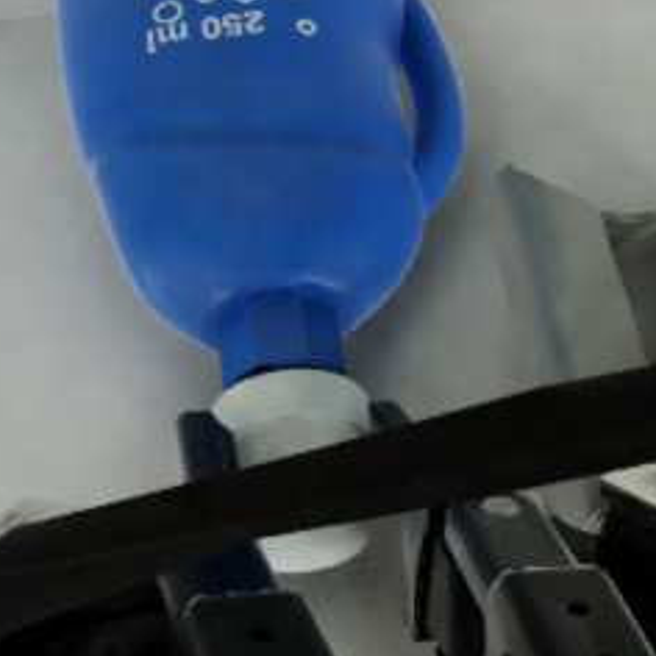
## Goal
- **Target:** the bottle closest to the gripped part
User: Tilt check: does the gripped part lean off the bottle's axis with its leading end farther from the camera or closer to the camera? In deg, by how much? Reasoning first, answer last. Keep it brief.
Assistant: If it were straight, the gripped part would be seen about 63° from end-on
It's seen about 60° from end-on
Its rear end leans 63 - 60 = 3° closer to the camera, so its leading end points farther from the camera
Answer: farther, 3°

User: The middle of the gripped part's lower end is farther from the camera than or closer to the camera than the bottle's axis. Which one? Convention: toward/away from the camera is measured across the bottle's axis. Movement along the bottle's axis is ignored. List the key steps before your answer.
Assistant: Leading end at (288, 410), bottle at (285, 390)
Gap along the axis ≈ 1.5 mm
Pushed straight on, it lands at (287, 402)
Its miss has a component of 11.9 px farther from the camera
Scale that way ≈ 2.98 px/mm
Offset = 11.9 / 2.98 = 4.0 mm
Answer: farther
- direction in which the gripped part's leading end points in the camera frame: [-0.03, -0.86, 0.51]
